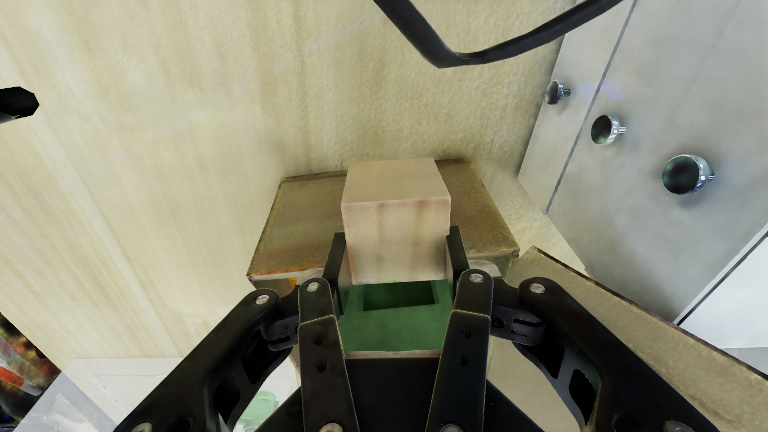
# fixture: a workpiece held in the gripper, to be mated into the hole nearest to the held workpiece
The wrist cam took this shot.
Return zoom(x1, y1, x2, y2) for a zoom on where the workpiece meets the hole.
zoom(230, 130, 480, 380)
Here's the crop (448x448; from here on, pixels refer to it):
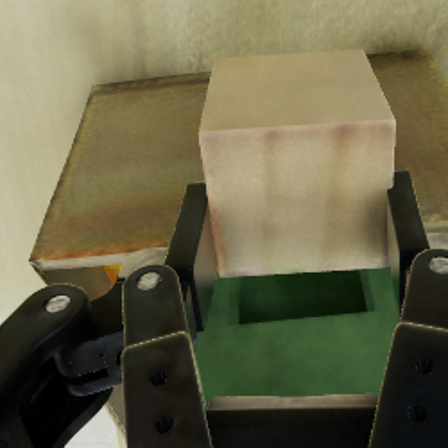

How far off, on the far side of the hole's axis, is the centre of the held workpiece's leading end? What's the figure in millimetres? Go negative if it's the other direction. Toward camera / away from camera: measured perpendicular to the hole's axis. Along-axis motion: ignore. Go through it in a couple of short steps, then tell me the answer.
Leading end at [299, 219], hole at [296, 258]
Gap along the axis ≈ 30.7 mm
Pushed straight in, it lands at [306, 282]
Its miss has a component of 25.5 px towards the camera
Scale that way ≈ 2.15 px/mm
Offset = 25.5 / 2.15 = 11.9 mm
So: -11.9

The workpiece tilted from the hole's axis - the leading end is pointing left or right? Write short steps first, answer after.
Leading end at [299, 219]
30 mm back along its center line: [294, 135]
If it were straight, that would be at [290, 143]
The difference has a component of 5.0 px right
At about 3.46 px/mm, that's 5.0 / 3.46 = 1.4 mm
Its back end leans asin(1.4 / 30) = 3° that way, so its leading end points left
So: Left

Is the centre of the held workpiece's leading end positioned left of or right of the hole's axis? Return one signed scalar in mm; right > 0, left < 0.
2.5

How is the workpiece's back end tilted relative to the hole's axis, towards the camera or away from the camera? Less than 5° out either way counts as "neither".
Away

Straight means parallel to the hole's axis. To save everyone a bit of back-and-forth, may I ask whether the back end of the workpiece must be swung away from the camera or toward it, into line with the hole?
Toward
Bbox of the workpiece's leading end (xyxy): [218, 172, 389, 279]
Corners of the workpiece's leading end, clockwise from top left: [228, 181], [362, 172], [389, 268], [218, 279]
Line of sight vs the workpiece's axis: 54°
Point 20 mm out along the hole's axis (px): [291, 218]
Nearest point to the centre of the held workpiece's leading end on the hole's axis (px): [288, 195]
